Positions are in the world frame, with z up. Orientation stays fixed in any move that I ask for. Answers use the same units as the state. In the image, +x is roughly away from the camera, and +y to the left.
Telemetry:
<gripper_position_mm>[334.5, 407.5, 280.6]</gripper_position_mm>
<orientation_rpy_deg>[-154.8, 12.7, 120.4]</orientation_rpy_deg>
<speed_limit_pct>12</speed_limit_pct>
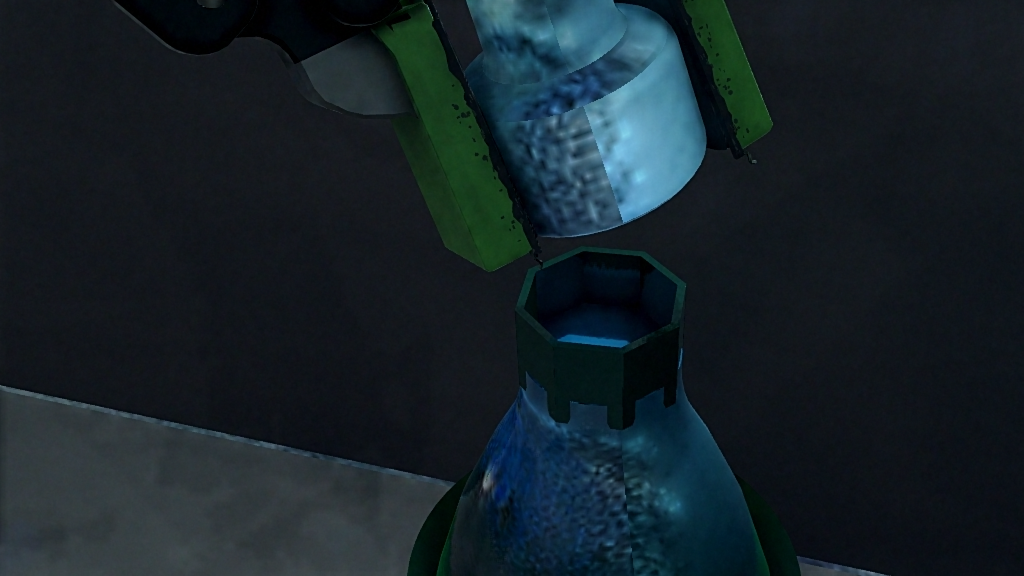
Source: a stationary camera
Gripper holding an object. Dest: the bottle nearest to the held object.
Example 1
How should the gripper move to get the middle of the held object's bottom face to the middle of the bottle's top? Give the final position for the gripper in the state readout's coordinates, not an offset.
[334.2, 407.1, 256.1]

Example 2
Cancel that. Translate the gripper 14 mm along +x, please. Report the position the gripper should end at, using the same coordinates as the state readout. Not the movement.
[348.5, 407.5, 280.6]
